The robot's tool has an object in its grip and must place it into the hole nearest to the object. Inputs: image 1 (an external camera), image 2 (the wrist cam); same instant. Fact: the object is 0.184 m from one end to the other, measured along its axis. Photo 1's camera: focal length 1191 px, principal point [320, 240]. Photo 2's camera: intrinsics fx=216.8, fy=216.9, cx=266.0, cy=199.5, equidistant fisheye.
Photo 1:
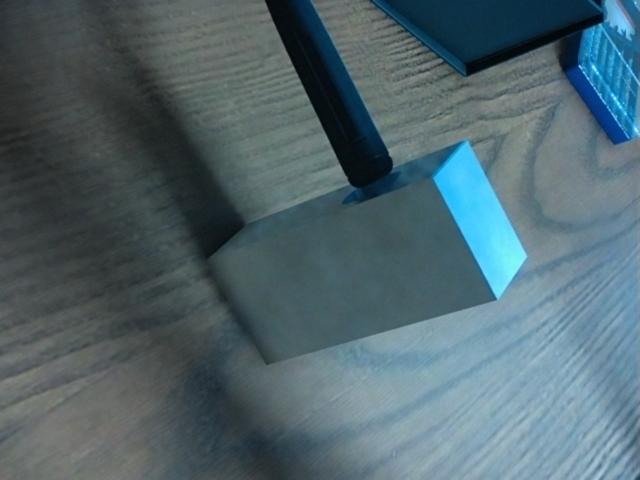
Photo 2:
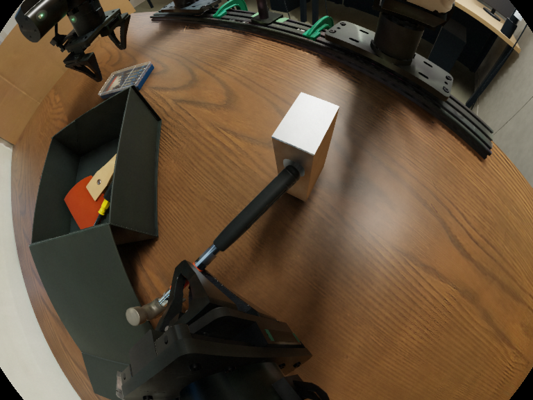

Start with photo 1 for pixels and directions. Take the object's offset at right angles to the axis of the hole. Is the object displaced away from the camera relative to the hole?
No

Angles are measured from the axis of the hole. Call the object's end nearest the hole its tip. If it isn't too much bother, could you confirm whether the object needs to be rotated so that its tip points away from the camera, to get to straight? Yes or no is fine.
Yes

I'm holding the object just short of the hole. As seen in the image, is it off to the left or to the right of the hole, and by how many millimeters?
To the right, 2 mm

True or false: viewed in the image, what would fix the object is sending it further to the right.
False

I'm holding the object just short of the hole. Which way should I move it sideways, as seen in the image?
Left.
